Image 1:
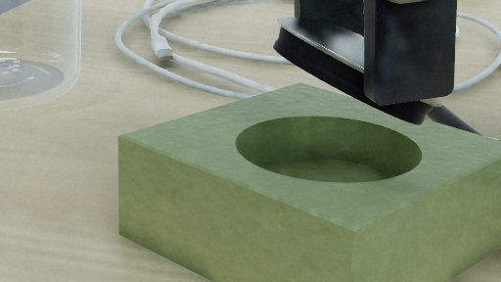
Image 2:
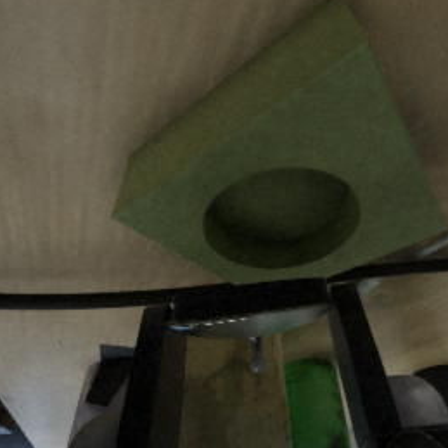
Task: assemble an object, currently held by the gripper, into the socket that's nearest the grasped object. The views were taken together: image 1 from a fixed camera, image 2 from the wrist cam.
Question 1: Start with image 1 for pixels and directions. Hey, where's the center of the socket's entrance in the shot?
(328, 146)

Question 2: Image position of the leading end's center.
(346, 85)

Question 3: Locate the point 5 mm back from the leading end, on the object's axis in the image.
(355, 69)

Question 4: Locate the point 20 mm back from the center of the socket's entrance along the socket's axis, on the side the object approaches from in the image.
(333, 81)

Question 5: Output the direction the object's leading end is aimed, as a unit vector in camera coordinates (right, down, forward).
[-0.45, 0.87, 0.18]

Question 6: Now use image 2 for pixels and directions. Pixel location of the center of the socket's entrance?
(282, 227)

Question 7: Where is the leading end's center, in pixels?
(250, 287)

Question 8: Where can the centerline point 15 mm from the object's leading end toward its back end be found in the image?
(256, 339)

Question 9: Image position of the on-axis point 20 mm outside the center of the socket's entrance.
(289, 277)

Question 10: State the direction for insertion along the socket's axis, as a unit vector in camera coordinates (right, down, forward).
[-0.09, -0.78, 0.63]

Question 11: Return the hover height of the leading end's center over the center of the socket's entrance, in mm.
22.5

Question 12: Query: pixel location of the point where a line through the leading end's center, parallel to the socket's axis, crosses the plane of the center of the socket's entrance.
(247, 230)

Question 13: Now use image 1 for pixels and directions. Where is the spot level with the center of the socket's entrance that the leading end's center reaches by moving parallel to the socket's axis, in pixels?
(340, 161)

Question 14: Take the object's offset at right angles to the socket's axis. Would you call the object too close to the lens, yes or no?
Yes

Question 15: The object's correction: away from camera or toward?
Away from the camera.

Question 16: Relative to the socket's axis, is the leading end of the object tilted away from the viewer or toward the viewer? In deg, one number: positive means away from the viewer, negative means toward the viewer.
-11

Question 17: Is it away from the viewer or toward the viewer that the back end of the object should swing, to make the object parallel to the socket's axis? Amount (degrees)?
11 degrees toward

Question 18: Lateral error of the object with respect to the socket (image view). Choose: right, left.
Right

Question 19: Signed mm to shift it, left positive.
3.9 mm

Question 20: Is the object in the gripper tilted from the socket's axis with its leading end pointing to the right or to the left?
Left
